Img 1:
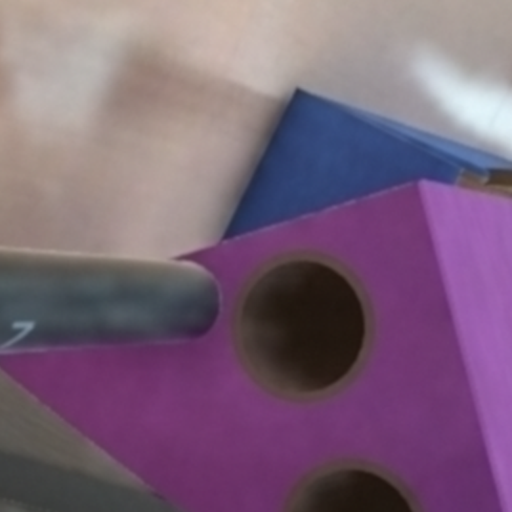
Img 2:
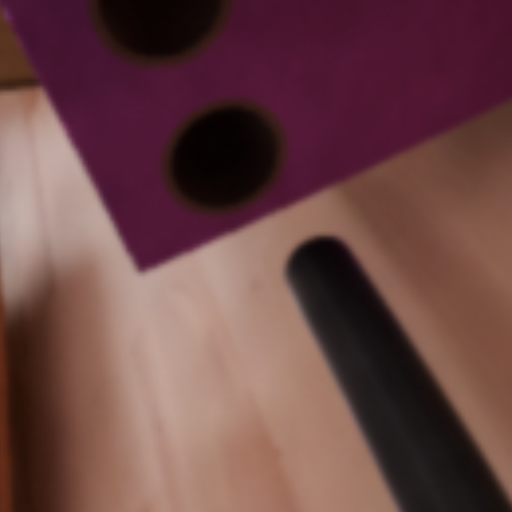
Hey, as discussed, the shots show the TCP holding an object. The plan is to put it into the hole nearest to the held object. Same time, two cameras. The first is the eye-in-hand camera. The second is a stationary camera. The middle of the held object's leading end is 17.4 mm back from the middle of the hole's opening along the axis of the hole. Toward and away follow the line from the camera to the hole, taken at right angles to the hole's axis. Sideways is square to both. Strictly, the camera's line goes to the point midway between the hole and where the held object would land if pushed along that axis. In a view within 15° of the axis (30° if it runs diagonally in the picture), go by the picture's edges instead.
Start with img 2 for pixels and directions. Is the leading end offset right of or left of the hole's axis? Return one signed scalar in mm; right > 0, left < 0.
2.0

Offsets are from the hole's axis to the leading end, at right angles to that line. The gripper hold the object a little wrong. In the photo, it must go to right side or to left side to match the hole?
Left side

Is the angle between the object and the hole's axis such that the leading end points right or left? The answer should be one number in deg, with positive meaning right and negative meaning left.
1.5

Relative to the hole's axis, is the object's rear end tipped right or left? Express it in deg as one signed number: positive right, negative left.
-1.5

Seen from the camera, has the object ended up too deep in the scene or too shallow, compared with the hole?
Too deep

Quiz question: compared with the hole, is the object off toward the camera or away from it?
Away from it
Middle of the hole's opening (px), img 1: (301, 326)
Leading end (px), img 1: (193, 302)
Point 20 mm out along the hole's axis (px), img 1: (214, 328)
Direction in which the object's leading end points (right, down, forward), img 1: [0.51, -0.01, 0.86]
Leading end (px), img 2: (311, 255)
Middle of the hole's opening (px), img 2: (225, 159)
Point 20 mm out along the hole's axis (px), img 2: (289, 260)
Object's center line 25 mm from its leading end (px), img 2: (422, 448)
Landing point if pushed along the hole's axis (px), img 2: (253, 170)
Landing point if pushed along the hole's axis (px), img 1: (269, 302)

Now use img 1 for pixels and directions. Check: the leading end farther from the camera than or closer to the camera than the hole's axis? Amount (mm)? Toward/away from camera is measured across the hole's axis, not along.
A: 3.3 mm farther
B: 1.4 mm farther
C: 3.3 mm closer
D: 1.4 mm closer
A

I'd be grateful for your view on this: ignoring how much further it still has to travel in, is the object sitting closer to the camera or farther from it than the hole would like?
farther
